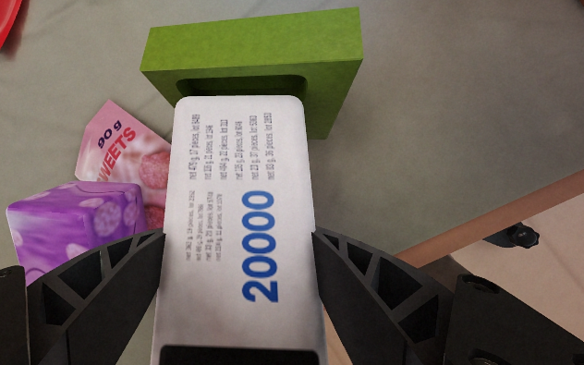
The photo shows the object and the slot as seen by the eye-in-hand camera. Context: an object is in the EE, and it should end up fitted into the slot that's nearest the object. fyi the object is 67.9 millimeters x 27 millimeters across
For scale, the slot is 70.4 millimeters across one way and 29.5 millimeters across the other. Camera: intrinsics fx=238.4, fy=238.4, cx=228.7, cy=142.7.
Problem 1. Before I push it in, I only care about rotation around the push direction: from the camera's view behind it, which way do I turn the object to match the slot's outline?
Counterclockwise

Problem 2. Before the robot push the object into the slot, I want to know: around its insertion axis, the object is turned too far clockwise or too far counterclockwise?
Too far clockwise

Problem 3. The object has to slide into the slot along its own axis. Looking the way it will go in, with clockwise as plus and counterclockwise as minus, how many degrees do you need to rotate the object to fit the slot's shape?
-10°

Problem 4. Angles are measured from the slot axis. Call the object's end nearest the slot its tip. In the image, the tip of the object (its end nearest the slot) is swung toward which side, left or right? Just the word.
left

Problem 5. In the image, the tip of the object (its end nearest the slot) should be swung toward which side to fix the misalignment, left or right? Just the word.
right

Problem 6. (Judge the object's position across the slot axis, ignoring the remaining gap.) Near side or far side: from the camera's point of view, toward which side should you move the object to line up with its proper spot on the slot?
Near side

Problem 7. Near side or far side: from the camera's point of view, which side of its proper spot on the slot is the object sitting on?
Far side

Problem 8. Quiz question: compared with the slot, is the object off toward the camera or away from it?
Away from it
